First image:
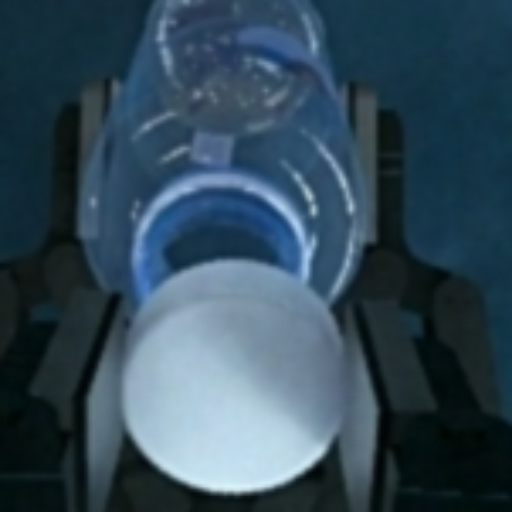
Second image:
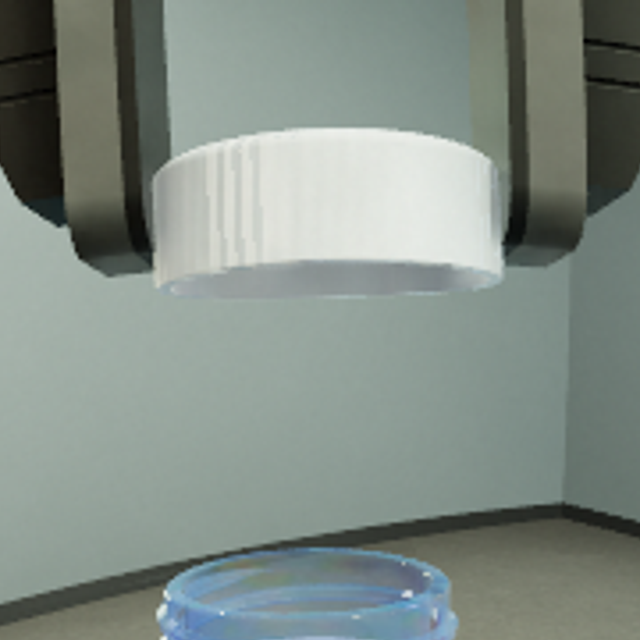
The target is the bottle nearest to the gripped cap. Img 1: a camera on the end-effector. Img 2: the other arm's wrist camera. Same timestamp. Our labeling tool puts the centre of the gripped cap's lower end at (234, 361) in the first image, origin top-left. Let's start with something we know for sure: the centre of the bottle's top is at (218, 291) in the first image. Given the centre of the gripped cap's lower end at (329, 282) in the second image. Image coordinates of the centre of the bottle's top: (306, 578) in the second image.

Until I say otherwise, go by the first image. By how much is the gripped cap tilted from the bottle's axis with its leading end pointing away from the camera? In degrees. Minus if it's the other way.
+4.5

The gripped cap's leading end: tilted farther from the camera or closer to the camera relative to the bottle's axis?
farther

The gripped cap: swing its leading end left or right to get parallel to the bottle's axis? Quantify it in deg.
0.6° left

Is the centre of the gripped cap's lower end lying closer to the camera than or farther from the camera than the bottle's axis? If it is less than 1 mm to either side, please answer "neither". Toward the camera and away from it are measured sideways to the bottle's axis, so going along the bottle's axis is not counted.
closer
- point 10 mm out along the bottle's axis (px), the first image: (217, 318)
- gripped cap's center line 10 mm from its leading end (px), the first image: (232, 392)
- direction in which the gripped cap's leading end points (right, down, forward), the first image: [0.01, -0.14, 0.99]
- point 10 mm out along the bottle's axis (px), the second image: (303, 479)
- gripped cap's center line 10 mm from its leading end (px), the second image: (324, 184)
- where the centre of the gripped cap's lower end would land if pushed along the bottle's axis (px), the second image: (336, 570)
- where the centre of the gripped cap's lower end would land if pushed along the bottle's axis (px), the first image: (237, 276)

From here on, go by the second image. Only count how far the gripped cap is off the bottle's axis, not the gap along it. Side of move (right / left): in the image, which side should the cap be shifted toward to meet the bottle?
Left
